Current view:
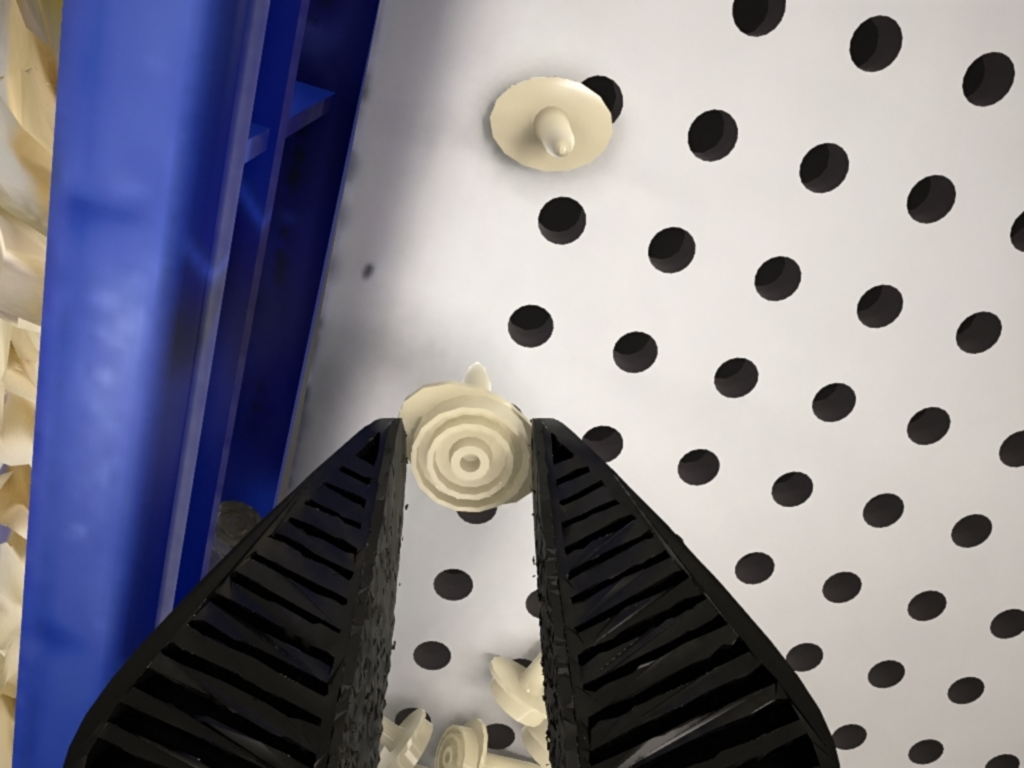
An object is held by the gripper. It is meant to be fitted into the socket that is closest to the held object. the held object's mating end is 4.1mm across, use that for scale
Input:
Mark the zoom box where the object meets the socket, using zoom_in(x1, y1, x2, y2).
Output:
zoom_in(370, 150, 660, 440)
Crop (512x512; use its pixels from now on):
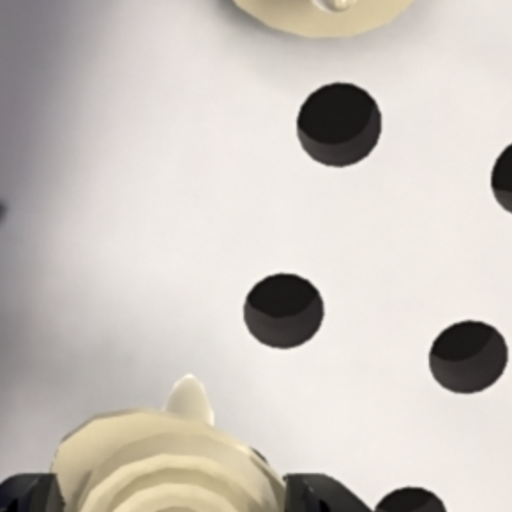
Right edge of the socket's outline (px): [324, 310]
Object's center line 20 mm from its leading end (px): [184, 454]
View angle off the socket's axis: 21 deg
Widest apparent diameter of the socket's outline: 81 px
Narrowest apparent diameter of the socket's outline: 76 px
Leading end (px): [189, 373]
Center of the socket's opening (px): [283, 311]

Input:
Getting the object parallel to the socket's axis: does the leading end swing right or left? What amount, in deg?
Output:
0 deg
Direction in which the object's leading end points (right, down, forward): [-0.01, -0.40, 0.92]

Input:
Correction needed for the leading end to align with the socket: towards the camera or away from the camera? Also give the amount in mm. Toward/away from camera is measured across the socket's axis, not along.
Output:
5.5 mm away

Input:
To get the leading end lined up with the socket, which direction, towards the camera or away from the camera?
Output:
Away
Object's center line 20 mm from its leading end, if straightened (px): [185, 458]
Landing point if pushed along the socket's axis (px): [195, 272]

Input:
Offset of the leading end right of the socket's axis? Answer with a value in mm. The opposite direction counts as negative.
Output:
-10.9

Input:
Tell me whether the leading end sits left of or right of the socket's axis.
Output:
Left
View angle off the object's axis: 22 deg

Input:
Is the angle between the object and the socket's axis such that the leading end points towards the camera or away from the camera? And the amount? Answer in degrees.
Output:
1 deg away
